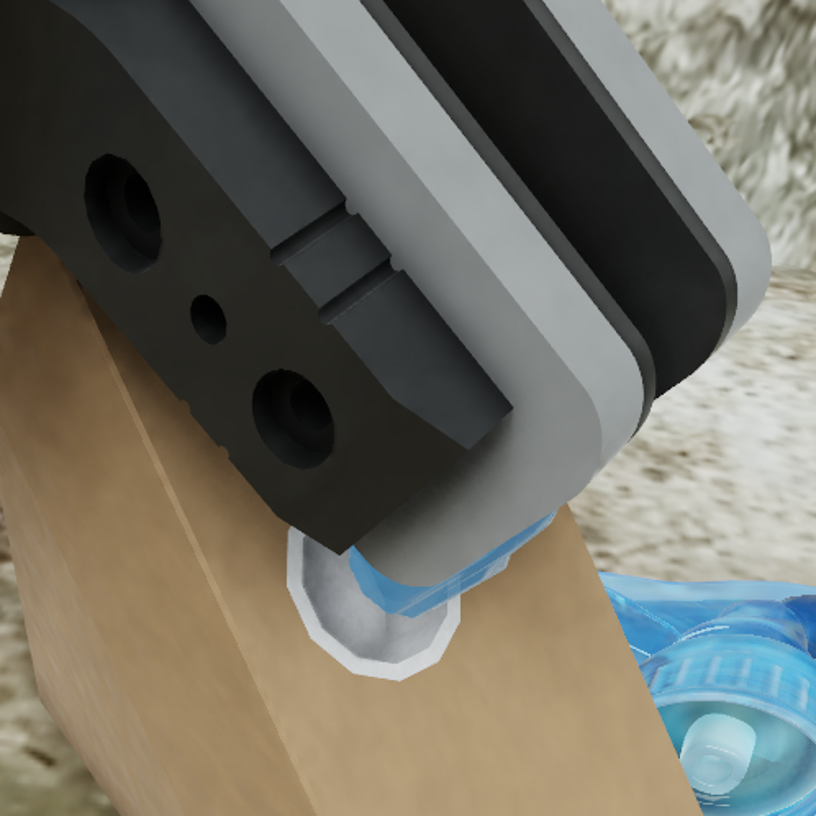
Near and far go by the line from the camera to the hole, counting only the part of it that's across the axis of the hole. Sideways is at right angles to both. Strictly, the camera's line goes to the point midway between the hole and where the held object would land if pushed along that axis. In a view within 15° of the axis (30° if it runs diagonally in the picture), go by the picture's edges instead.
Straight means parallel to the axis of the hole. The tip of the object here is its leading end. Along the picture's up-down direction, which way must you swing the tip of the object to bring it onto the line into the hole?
Upward
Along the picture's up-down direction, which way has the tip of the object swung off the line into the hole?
Downward
